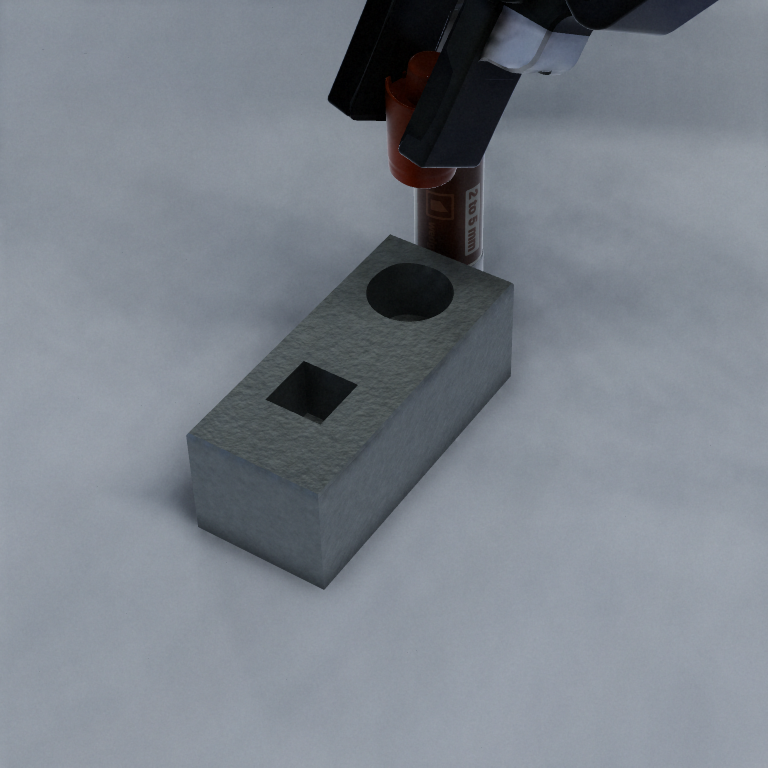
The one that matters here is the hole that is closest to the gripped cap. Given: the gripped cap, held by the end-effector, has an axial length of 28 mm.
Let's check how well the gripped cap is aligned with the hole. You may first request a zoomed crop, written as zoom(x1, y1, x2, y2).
zoom(220, 0, 660, 440)
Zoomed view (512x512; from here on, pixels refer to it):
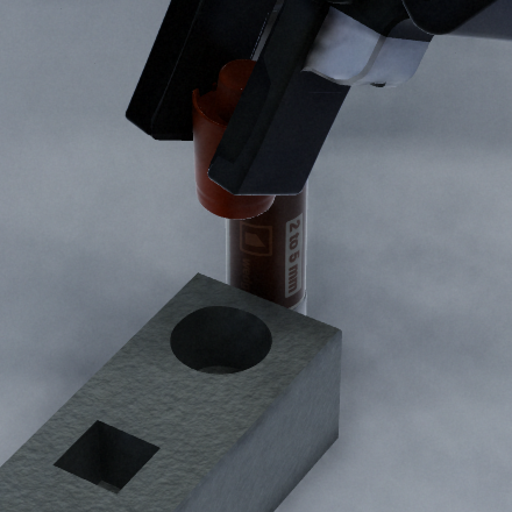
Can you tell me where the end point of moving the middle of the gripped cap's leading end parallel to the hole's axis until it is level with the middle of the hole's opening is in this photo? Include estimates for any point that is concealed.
(236, 361)
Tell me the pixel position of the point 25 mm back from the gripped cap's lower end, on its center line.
(243, 88)
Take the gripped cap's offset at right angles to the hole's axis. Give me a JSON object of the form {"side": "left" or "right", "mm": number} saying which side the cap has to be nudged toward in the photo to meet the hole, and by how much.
{"side": "left", "mm": 3}
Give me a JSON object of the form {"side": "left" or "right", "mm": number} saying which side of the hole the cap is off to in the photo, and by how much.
{"side": "right", "mm": 3}
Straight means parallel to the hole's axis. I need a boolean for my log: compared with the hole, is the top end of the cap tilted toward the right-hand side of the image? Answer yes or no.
yes
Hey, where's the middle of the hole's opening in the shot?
(220, 339)
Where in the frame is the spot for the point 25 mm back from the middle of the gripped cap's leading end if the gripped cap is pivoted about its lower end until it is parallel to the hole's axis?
(234, 81)
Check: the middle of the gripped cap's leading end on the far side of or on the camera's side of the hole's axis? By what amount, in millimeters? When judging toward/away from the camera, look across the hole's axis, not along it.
Camera's side, 7 mm
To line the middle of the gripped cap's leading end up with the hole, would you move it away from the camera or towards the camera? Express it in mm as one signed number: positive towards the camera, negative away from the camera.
-7
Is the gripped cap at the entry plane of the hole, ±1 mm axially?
No
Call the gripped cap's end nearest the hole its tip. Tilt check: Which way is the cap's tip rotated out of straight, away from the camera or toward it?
The tip is rotated 4.4° away from the camera.
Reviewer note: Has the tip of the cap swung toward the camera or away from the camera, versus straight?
The tip has swung 4.4° away from the camera.
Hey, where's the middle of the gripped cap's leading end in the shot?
(235, 193)
